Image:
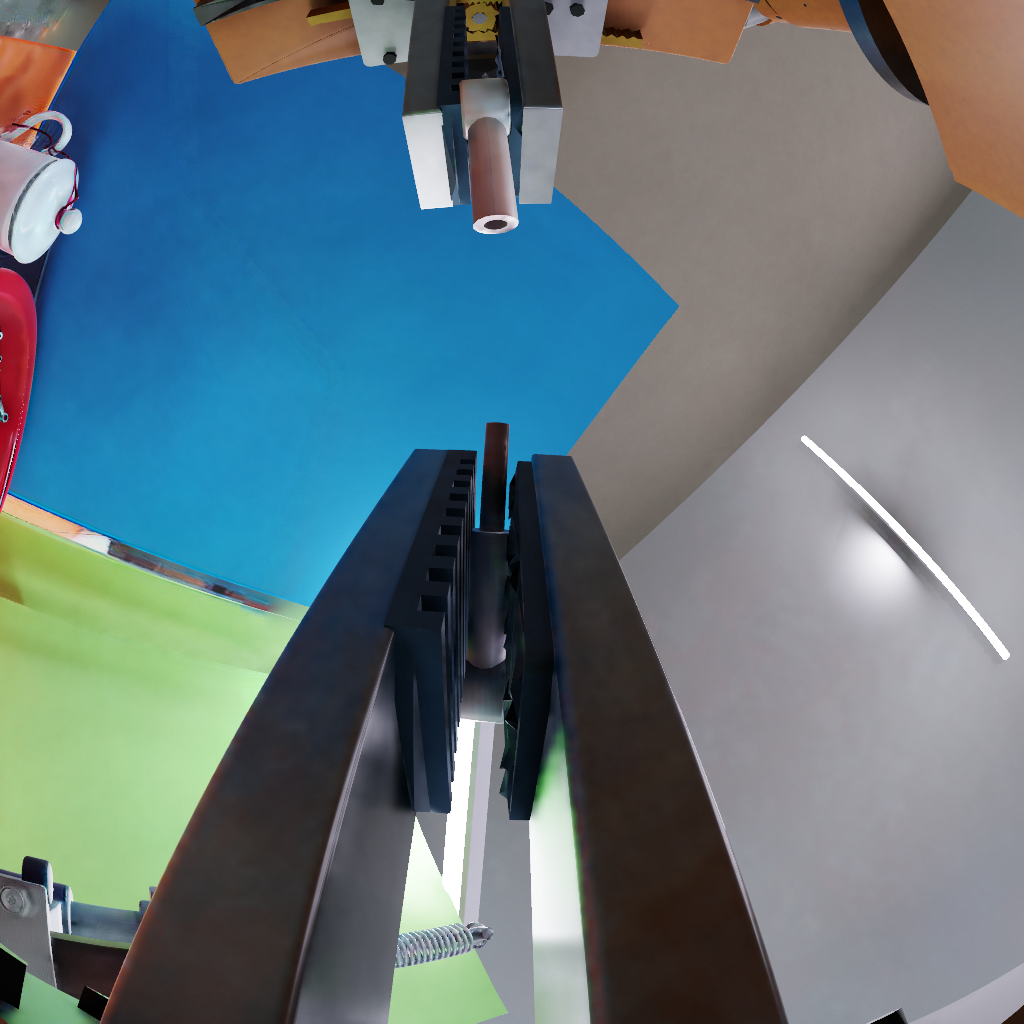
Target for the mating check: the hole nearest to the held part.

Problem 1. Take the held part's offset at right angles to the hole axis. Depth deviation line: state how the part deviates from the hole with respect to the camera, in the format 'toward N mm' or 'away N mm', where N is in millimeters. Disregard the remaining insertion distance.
away 2.1 mm
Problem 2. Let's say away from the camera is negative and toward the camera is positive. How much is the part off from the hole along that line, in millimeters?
-2.1 mm
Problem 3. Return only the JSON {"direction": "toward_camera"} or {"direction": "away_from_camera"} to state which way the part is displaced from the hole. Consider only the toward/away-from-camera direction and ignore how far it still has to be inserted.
{"direction": "away_from_camera"}
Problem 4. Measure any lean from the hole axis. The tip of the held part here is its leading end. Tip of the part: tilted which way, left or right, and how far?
6° to the right
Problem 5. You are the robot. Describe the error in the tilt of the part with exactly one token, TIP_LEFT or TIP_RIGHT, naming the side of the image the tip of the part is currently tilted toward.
TIP_RIGHT
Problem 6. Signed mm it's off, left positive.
0.9 mm
